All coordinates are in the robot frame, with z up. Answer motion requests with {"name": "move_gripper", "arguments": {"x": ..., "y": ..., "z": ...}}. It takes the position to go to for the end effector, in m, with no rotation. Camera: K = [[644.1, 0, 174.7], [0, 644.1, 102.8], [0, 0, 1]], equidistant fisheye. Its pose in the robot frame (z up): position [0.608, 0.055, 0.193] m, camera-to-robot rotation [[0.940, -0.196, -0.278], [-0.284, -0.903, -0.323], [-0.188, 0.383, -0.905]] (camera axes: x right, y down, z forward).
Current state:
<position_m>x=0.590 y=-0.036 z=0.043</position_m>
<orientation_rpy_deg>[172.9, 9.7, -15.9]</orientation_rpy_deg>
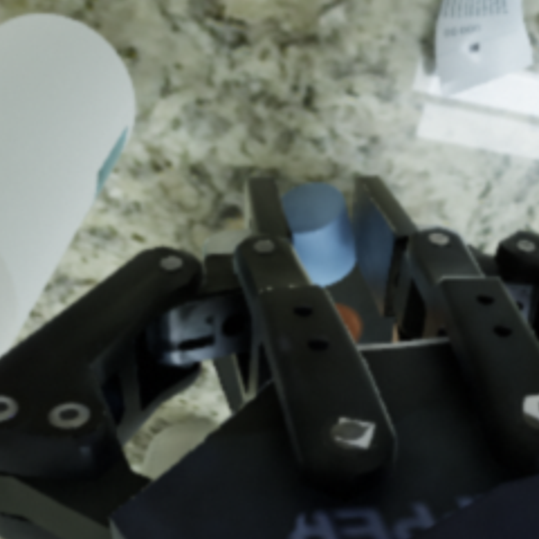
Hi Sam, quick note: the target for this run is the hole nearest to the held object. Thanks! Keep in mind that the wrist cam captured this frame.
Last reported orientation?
[172.9, 9.7, -15.9]

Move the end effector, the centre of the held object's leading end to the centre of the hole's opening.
{"name": "move_gripper", "arguments": {"x": 0.587, "y": -0.053, "z": 0.054}}
